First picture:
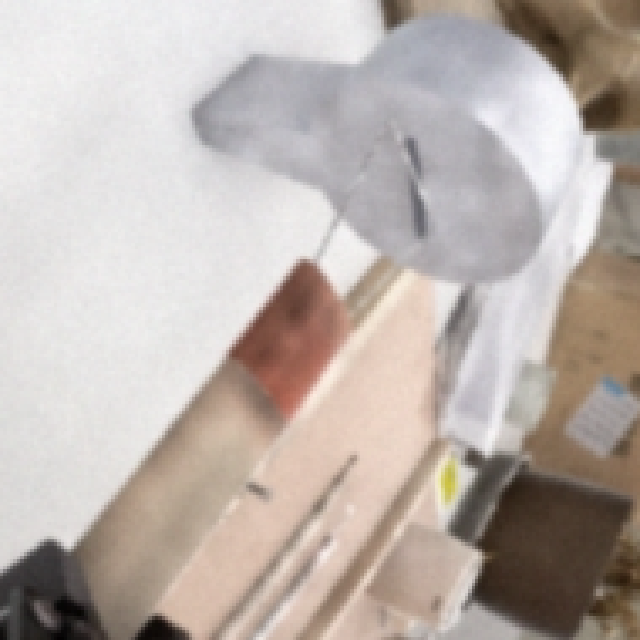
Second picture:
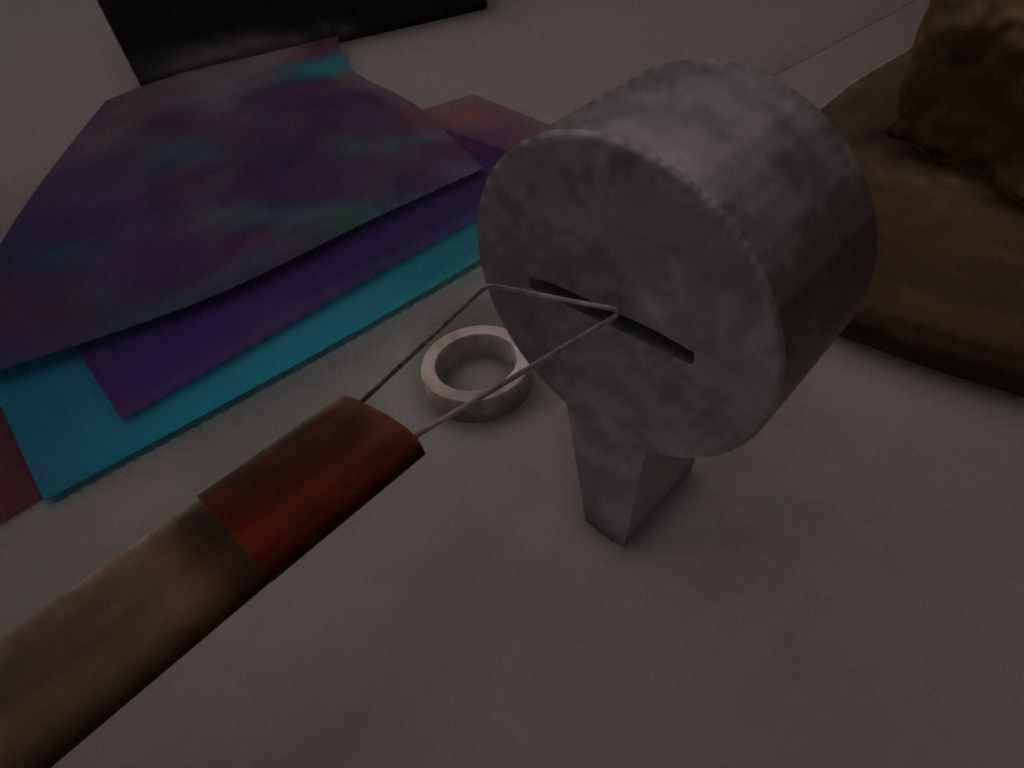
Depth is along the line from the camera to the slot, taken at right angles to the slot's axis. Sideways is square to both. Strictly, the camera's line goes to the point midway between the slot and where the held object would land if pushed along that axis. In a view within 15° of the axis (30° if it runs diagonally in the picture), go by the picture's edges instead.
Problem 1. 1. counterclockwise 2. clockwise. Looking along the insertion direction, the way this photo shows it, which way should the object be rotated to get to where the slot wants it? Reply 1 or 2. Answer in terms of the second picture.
2

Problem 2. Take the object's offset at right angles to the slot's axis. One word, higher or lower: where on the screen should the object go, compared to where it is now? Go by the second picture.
lower

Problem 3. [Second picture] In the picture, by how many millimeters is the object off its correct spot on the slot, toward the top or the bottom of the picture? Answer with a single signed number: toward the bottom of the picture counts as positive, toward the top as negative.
-11 mm

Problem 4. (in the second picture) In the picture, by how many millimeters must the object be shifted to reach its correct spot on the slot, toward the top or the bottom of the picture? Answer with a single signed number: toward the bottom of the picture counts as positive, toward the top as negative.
+11 mm

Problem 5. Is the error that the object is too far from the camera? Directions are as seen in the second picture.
Yes

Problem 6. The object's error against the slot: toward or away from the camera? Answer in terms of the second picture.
Away

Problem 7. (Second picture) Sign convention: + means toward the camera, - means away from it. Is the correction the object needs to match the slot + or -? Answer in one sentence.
The correction is +.

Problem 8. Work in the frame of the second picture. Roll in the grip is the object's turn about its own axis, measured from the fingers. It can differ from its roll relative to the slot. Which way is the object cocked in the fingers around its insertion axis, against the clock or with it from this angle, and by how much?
With the clock, 7.6°
